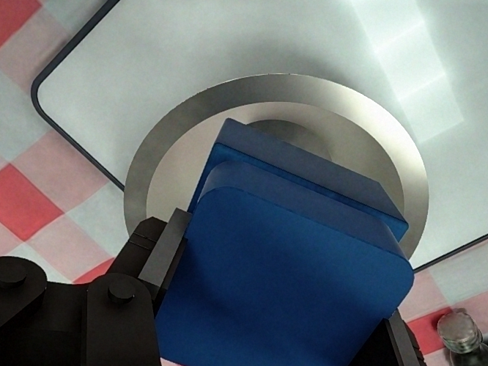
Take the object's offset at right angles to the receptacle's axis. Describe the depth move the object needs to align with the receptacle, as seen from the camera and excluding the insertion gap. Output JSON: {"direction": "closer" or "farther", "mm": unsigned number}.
{"direction": "farther", "mm": 14.7}

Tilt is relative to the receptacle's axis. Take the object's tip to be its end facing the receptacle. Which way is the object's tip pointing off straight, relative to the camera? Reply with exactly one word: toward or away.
away

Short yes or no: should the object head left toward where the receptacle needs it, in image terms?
No

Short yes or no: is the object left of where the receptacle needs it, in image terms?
Yes
